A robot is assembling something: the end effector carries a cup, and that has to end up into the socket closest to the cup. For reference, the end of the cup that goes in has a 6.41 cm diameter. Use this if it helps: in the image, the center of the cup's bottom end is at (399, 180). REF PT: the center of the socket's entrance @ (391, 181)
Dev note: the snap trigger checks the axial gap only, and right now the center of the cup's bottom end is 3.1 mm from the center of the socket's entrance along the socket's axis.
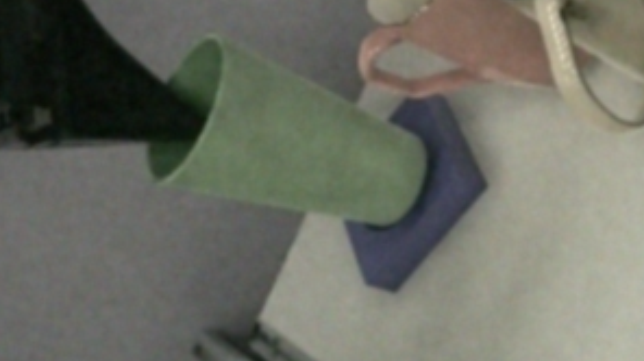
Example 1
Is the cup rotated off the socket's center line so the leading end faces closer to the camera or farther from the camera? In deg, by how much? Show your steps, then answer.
If it were straight, the cup would be seen about 59° from end-on
It's seen about 63° from end-on
Its tail end leans 63 - 59 = 4° farther from the camera, so its leading end points closer to the camera
So: 4° closer
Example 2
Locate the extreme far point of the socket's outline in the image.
(365, 171)
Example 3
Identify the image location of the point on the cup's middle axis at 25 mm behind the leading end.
(363, 168)
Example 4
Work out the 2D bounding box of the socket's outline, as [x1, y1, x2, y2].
[358, 132, 426, 231]
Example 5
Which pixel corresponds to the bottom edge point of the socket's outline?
(371, 230)
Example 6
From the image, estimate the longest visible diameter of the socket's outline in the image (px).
105
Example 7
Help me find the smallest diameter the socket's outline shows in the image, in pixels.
58
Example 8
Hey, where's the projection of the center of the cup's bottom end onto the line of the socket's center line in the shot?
(387, 179)
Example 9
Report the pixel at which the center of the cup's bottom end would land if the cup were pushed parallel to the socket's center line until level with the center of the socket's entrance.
(403, 182)
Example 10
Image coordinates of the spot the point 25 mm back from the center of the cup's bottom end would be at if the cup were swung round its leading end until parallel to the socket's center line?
(364, 168)
